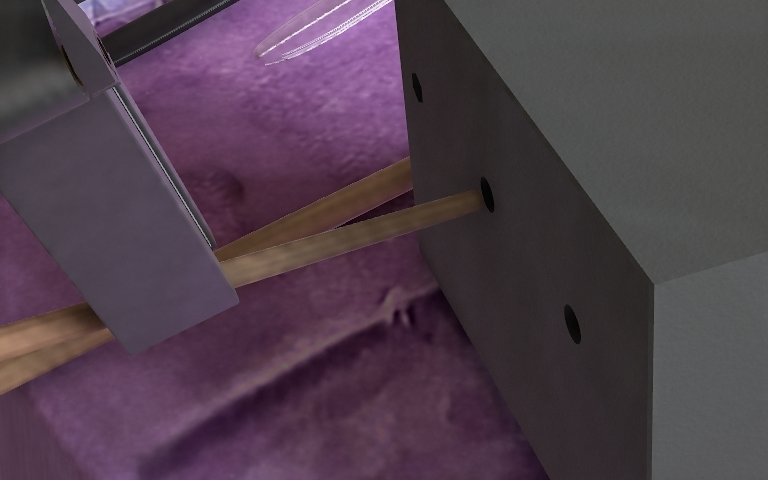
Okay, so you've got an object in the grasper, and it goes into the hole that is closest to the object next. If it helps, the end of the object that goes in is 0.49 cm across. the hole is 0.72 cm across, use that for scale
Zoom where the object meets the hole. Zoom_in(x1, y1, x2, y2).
zoom_in(340, 60, 530, 250)
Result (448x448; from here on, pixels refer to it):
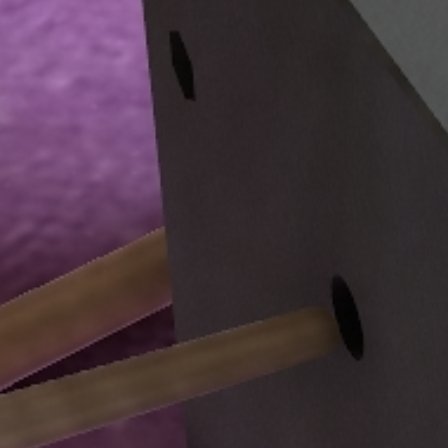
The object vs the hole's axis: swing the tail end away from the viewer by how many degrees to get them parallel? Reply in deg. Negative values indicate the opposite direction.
+1
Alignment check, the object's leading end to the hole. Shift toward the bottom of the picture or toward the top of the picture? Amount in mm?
0 mm
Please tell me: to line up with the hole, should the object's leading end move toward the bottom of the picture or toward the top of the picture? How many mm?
0 mm
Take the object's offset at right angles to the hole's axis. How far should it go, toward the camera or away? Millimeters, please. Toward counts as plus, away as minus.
-3 mm
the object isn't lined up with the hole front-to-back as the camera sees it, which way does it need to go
back, away from the camera
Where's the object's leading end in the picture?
[335, 325]
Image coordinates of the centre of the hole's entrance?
[347, 317]
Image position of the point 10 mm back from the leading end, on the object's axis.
[218, 361]
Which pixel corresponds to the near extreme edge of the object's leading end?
[341, 323]
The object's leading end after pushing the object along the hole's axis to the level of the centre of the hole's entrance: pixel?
[357, 319]
